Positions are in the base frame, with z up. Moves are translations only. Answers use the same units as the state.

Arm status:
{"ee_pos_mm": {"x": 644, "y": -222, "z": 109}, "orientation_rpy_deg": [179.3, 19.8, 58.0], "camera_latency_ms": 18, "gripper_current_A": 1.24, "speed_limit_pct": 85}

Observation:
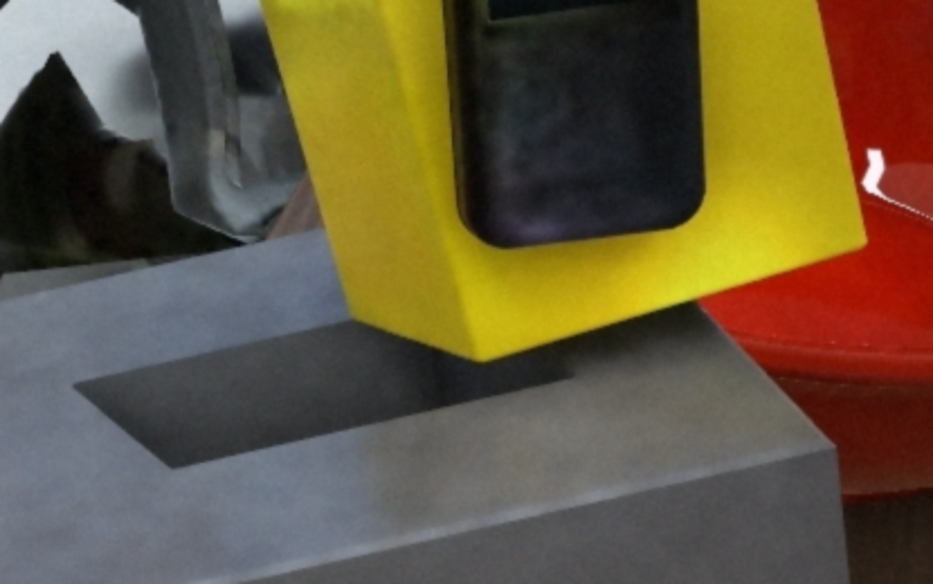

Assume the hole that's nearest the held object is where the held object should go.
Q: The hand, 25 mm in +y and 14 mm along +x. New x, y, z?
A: {"x": 658, "y": -197, "z": 109}
